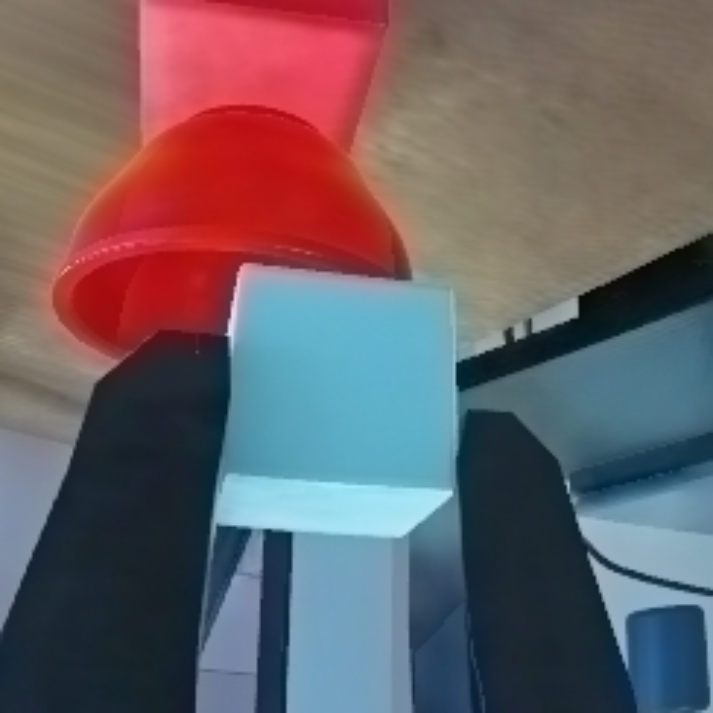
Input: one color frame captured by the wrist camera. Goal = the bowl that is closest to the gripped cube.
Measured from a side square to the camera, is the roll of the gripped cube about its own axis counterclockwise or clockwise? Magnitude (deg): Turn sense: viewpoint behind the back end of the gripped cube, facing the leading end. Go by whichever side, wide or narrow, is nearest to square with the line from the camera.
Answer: clockwise, 9°
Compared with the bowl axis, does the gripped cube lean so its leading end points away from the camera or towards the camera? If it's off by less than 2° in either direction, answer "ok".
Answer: ok
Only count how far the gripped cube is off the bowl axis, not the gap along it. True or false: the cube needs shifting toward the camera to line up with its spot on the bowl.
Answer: False
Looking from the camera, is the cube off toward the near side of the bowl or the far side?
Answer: Near side
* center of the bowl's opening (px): (235, 328)
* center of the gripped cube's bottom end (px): (331, 316)
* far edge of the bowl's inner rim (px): (238, 384)
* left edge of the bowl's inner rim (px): (71, 314)
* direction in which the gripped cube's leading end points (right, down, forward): [0.01, -0.83, 0.56]
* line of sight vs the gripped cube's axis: 65°
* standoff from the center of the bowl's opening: 2.2 mm
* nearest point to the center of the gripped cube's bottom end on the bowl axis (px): (234, 344)
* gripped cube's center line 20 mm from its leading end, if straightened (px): (325, 484)
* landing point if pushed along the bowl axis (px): (331, 299)
